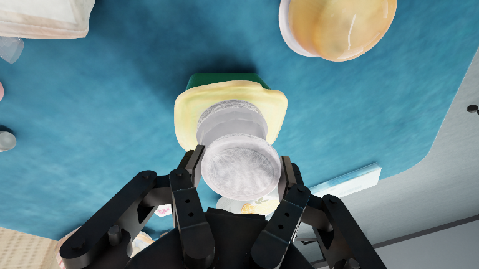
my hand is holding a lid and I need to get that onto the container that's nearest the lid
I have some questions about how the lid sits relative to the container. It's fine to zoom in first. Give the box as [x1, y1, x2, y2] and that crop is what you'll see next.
[170, 90, 290, 210]
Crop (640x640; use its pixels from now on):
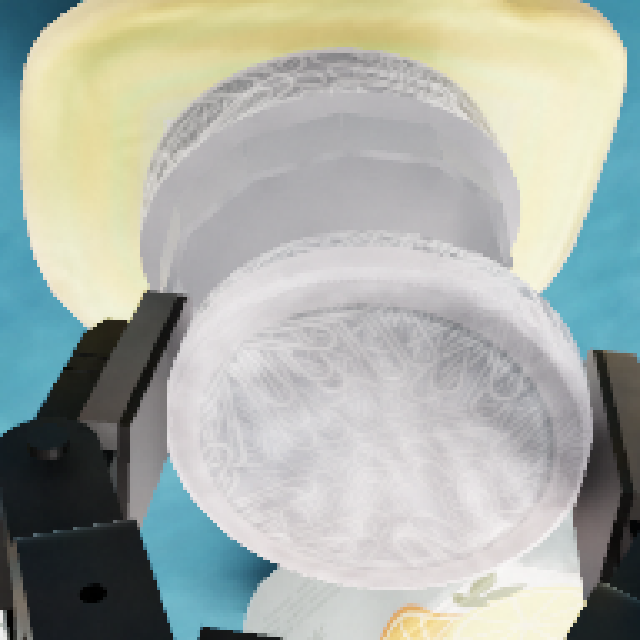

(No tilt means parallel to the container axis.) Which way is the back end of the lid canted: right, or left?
It's canted left.

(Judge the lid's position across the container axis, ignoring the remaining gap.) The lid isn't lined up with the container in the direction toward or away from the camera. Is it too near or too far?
Too far

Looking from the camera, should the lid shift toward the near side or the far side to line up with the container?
Near side

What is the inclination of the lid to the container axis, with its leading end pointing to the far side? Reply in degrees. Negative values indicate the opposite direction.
15

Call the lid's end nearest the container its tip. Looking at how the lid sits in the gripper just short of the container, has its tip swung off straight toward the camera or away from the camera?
Its tip has swung 15° away from the camera.

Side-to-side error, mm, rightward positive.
2 mm

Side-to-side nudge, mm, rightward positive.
-2 mm
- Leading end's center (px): (380, 403)
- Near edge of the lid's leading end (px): (358, 229)
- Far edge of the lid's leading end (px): (398, 547)
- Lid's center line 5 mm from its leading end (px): (377, 425)
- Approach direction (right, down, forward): [-0.16, -0.71, 0.69]
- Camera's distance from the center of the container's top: 18.1 cm
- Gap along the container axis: 19 mm
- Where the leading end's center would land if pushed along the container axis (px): (360, 310)
